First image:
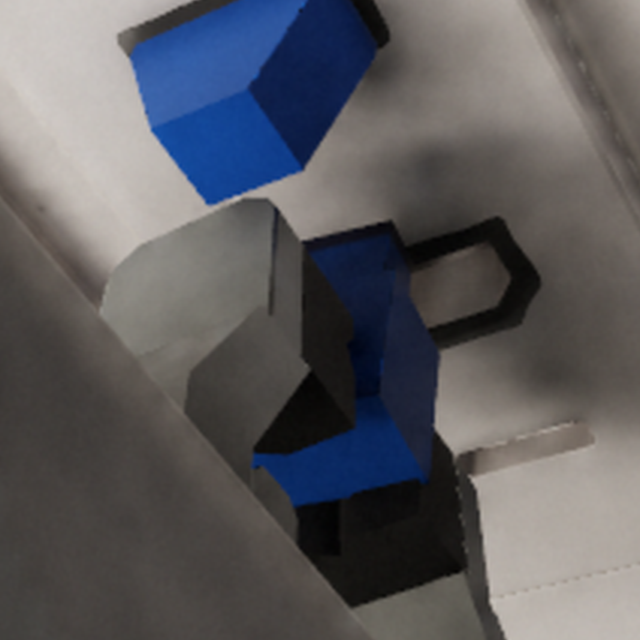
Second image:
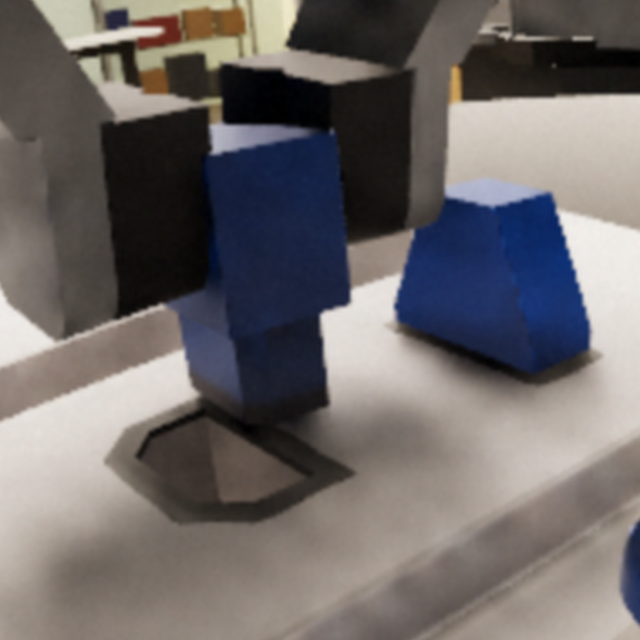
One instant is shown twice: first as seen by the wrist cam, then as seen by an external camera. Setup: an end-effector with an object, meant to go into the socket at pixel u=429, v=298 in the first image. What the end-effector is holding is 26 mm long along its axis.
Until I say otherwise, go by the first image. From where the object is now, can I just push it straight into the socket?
No. Swing the object's rear end 2° right, pivoting on its leading end. Move the object 10.5 mm right and 4.6 mm away from the camera. Then slide it straight in.
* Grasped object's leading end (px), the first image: (334, 264)
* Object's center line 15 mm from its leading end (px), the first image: (314, 369)
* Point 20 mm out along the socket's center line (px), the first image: (423, 443)
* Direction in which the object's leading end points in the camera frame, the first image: [0.12, -0.59, 0.80]
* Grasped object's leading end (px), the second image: (252, 392)
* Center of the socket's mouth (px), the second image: (209, 456)
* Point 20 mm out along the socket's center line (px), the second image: (175, 246)
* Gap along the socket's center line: 0.9 mm
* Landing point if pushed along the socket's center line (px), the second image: (253, 400)
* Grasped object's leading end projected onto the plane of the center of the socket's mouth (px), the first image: (335, 258)

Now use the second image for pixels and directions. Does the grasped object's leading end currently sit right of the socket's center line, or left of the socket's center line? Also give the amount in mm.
5.0 mm right

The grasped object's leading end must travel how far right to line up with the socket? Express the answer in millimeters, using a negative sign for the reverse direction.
-5.0

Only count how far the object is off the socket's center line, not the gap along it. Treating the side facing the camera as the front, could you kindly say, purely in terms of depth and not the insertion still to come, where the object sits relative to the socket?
Behind it

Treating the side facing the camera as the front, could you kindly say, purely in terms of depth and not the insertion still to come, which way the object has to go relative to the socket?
Toward the front
